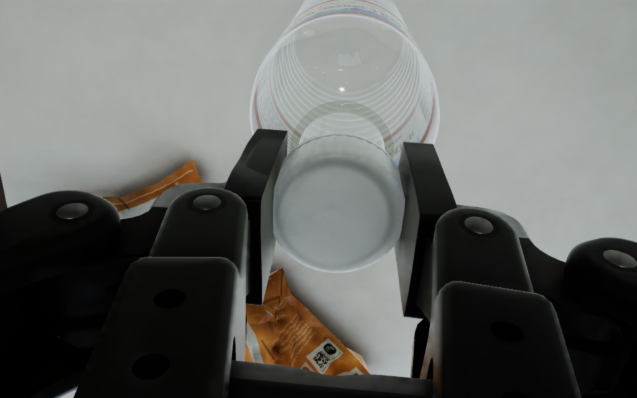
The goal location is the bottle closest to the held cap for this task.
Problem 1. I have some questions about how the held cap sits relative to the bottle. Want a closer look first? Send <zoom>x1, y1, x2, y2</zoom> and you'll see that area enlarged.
<zoom>220, 20, 510, 310</zoom>
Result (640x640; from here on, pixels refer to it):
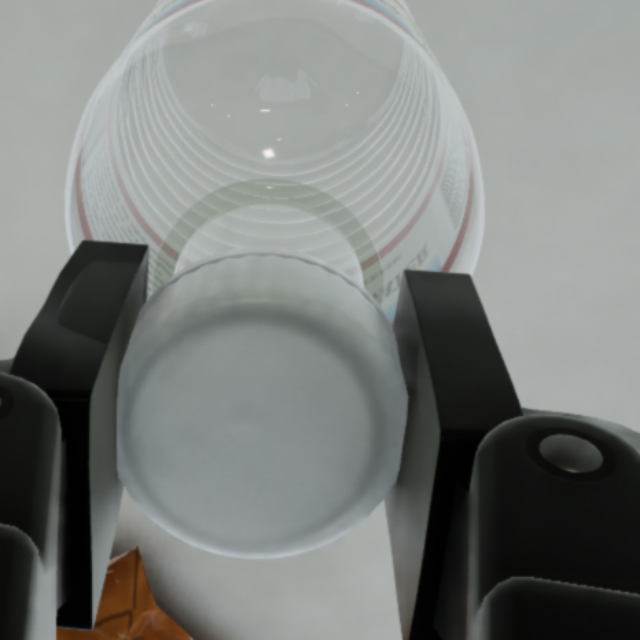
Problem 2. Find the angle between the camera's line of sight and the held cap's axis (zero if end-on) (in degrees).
20°
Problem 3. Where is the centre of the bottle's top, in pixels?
[267, 295]
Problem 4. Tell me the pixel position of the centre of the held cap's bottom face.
[260, 378]
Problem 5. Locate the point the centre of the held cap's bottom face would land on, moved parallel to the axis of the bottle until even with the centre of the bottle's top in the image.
[266, 272]
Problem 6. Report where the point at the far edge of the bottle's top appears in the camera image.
[260, 399]
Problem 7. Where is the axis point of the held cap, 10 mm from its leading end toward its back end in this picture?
[258, 415]
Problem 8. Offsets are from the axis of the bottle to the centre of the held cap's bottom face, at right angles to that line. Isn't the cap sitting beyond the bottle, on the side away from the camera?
No
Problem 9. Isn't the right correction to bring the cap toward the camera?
No
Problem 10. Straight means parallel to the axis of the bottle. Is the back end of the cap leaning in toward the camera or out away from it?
toward
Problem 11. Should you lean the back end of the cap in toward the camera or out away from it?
away
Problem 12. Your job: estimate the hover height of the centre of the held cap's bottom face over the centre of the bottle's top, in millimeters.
30.0 mm
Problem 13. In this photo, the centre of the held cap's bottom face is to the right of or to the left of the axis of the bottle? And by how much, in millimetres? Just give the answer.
Left, 0.2 mm
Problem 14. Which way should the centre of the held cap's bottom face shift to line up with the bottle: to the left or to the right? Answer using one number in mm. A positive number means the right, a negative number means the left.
+0.2
